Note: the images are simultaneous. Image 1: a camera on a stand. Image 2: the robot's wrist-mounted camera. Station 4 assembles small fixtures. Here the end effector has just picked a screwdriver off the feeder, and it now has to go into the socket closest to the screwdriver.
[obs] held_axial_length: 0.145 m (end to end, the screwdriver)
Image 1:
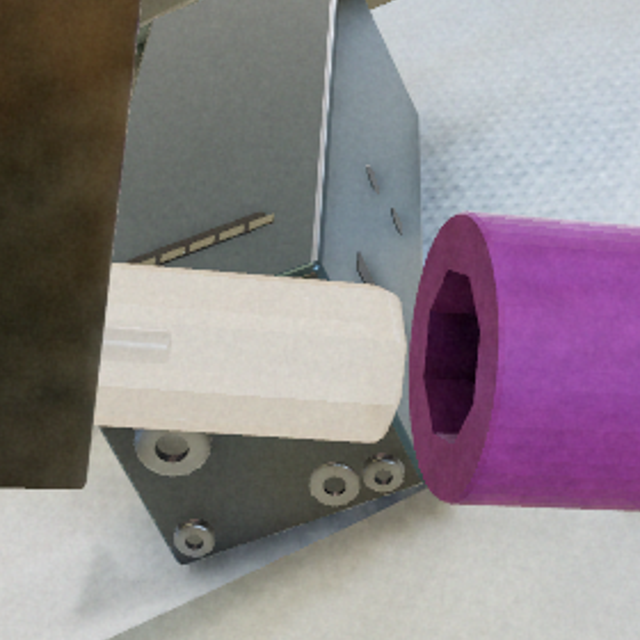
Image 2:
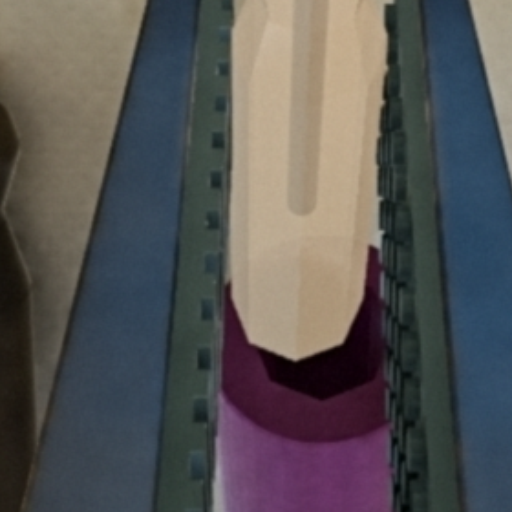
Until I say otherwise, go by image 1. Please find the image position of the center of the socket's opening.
(450, 355)
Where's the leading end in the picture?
(389, 363)
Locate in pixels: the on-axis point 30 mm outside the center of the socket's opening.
(159, 337)
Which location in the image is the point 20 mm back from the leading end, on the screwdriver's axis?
(189, 348)
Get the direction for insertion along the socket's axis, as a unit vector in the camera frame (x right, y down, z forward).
[0.95, 0.10, 0.29]
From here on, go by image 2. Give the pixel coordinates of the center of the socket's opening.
(322, 333)
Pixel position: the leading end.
(297, 306)
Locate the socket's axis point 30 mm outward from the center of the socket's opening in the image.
(324, 198)
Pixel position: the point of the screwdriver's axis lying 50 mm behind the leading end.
(309, 42)
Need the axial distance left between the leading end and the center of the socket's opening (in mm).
7.4 mm
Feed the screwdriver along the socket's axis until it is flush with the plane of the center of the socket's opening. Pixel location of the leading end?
(297, 336)
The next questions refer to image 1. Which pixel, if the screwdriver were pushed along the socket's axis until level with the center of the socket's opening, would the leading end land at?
(459, 367)
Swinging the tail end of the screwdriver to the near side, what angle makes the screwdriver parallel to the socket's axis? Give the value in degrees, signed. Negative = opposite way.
1
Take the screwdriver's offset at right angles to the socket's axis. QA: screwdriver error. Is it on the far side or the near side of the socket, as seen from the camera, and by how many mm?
Near side, 3.0 mm
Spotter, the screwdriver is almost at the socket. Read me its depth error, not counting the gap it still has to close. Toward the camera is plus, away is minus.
+3.0 mm
